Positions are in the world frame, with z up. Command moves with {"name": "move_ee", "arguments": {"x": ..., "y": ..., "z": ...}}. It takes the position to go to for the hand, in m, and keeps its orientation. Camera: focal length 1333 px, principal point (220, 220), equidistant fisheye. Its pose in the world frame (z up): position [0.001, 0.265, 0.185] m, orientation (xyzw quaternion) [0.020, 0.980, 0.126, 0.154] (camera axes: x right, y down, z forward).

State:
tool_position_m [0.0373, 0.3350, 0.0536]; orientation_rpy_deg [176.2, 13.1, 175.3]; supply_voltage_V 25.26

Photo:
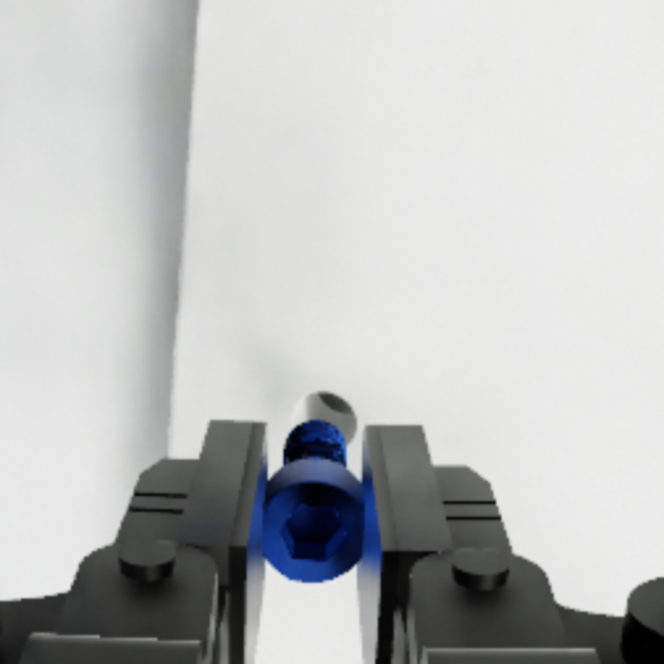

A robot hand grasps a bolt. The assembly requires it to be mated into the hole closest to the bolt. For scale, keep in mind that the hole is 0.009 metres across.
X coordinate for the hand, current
0.0373 m
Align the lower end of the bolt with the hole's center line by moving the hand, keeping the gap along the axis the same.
{"name": "move_ee", "arguments": {"x": 0.0380, "y": 0.3349, "z": 0.0536}}
